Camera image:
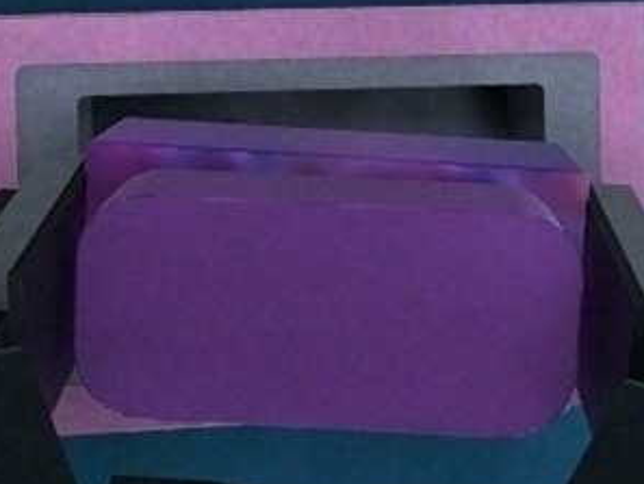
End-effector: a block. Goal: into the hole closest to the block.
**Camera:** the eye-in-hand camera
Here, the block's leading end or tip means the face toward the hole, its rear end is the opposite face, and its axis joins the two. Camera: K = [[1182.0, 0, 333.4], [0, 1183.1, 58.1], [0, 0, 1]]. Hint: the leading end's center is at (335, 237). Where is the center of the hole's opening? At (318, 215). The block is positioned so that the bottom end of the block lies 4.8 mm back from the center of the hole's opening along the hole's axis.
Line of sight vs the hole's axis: 10.3°
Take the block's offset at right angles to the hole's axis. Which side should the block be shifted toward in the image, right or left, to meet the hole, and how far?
Left, 2 mm
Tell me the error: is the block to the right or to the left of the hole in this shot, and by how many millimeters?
To the right, 2 millimeters
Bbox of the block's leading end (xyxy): [112, 115, 563, 356]
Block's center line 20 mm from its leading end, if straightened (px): (354, 264)
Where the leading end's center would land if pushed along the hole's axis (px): (332, 231)
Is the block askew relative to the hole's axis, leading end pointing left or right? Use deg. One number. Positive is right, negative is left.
7.0
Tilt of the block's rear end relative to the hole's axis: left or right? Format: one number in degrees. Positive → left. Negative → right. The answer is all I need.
7.0
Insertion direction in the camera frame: [-0.11, -0.02, 0.99]
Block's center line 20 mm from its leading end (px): (334, 277)
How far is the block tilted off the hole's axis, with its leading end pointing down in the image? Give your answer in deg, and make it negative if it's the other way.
-4.4
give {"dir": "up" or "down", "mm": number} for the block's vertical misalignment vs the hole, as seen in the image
{"dir": "down", "mm": 2}
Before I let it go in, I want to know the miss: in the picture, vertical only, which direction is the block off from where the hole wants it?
Down
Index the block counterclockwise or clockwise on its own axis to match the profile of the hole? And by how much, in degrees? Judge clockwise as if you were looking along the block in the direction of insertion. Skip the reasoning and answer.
4.5° counterclockwise
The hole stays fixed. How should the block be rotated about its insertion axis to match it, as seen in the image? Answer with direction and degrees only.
counterclockwise 4.5 degrees
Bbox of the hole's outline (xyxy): [76, 82, 549, 353]
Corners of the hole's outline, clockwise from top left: (76, 95), (544, 82), (549, 329), (83, 353)
